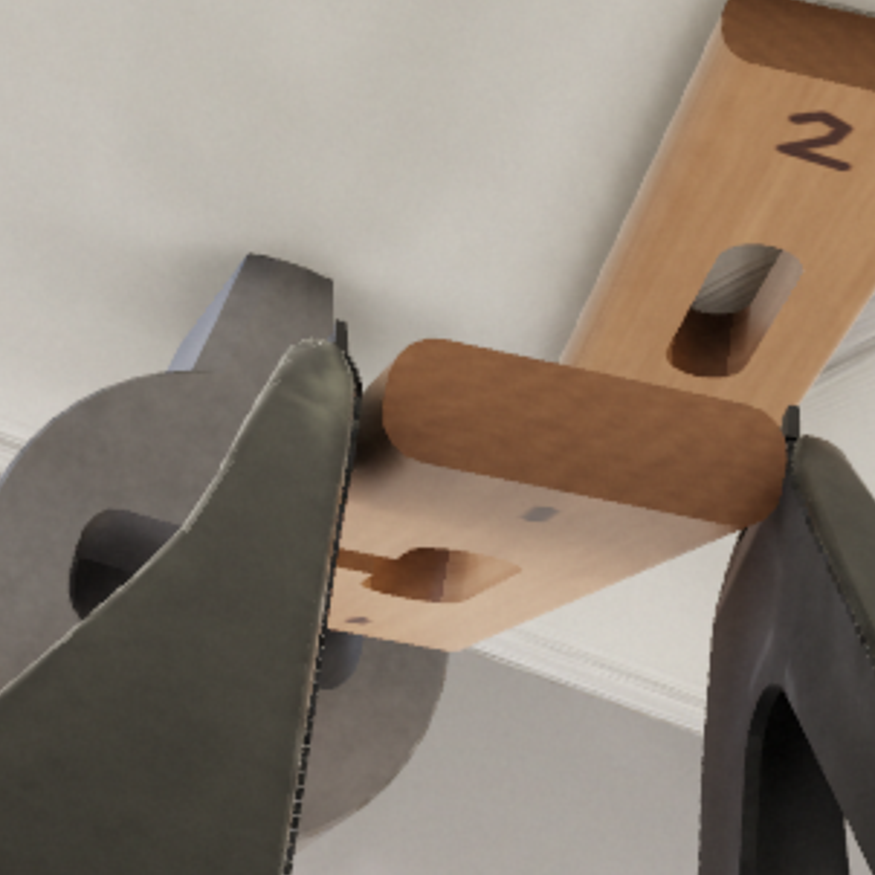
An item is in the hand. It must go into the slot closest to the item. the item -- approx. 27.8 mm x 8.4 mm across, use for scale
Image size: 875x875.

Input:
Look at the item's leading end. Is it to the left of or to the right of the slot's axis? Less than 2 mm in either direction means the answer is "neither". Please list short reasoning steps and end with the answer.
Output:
Leading end at (351, 589), slot at (221, 599)
Gap along the axis ≈ 21.4 mm
Pushed straight in, it lands at (283, 651)
Its miss has a component of 65.4 px to the right
Scale that way ≈ 9.01 px/mm
Offset = 65.4 / 9.01 = 7.3 mm
Answer: right
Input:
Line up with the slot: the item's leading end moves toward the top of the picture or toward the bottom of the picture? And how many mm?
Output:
4.8 mm up
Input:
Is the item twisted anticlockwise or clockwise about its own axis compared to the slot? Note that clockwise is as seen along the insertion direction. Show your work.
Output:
Across its leading end, its midline runs from (344, 631) to (359, 548)
Matched to the slot, that would run from (342, 630) to (361, 549)
So it's rolled about 3° anticlockwise
Answer: anticlockwise
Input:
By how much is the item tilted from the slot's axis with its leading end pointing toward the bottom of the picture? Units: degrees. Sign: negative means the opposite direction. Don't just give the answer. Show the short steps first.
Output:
Leading end at (351, 589)
50 mm back along its center line: (456, 520)
If it were straight, that would be at (556, 406)
The difference has a component of 122.6 px toward the bottom of the picture
At about 11.13 px/mm, that's 122.6 / 11.13 = 11.0 mm
Its rear end leans asin(11.0 / 50) = 13° that way, so its leading end points toward the top of the picture
Answer: -13
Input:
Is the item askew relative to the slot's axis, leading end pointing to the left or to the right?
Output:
right
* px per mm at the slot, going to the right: 9.1
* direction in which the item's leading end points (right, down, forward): [-0.27, 0.27, 0.93]
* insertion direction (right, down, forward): [-0.43, 0.44, 0.79]
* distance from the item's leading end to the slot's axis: 8.7 mm
